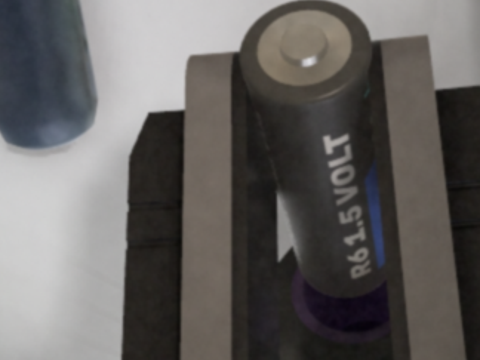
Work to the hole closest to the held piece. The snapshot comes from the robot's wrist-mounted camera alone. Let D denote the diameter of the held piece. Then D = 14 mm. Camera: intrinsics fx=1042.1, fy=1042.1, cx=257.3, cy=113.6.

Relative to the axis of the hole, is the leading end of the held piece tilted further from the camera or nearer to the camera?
further

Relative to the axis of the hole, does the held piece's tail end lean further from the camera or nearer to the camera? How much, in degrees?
nearer, 8°

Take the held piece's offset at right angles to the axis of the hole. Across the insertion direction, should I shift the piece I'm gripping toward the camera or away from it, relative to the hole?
I should shift it toward the camera.

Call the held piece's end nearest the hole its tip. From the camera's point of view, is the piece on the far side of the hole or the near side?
The far side

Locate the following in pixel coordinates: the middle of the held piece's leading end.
(346, 254)

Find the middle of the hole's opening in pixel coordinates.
(354, 286)

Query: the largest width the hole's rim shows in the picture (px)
104 px

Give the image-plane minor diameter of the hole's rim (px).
88 px

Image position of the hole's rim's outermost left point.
(303, 295)

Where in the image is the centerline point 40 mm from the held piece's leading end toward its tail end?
(313, 93)

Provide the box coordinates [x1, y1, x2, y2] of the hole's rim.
[302, 243, 406, 332]

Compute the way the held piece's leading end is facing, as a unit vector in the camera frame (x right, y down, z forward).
[0.16, 0.56, 0.81]

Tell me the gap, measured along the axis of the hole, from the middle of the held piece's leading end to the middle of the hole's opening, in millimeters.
4.7 mm

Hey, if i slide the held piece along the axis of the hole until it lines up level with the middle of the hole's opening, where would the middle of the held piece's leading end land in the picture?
(350, 273)
